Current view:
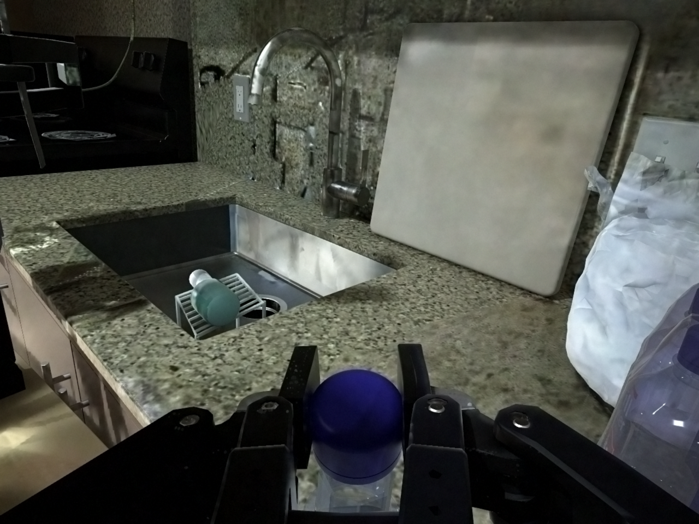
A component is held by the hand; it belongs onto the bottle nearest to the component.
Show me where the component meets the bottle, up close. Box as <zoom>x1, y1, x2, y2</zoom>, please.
<zoom>220, 314, 430, 524</zoom>
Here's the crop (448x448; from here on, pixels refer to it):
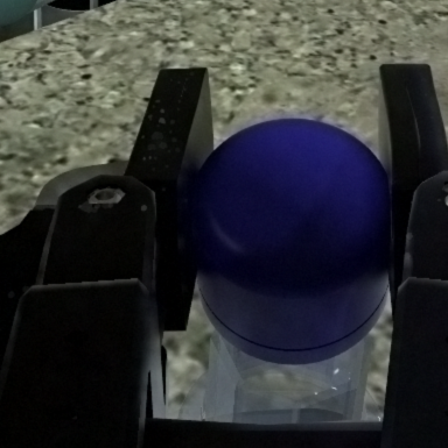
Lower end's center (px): (293, 272)
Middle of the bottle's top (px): (292, 338)
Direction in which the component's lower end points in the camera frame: [0.02, 0.81, 0.59]
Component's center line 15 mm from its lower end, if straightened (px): (301, 192)
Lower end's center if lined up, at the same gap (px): (295, 309)
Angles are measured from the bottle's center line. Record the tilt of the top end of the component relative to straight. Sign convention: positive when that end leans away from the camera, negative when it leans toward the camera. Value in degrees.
-14.3°
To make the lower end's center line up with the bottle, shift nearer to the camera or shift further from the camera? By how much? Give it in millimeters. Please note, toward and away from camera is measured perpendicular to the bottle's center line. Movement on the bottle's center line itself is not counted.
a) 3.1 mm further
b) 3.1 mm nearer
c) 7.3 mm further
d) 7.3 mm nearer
d
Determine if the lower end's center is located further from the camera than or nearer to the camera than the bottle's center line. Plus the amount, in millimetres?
7.3 mm further
